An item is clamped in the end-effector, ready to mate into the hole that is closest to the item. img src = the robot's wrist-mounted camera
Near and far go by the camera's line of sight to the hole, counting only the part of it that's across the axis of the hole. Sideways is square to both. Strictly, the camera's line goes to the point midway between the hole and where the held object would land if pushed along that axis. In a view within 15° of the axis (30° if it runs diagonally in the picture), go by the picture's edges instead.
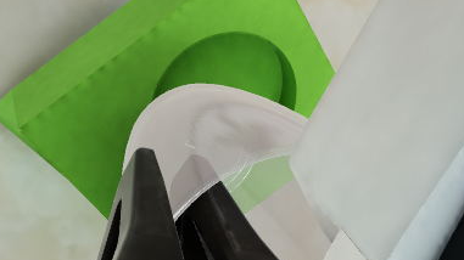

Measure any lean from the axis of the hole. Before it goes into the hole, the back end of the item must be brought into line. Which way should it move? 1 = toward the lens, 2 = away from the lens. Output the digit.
2

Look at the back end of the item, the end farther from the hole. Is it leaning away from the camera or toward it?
Toward it

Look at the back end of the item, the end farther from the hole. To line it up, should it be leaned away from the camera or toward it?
Away

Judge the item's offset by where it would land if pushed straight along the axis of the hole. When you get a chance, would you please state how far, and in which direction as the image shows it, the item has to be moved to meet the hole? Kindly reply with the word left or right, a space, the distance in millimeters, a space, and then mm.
right 18.1 mm

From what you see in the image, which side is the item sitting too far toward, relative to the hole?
The left

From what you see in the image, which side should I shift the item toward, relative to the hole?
The right
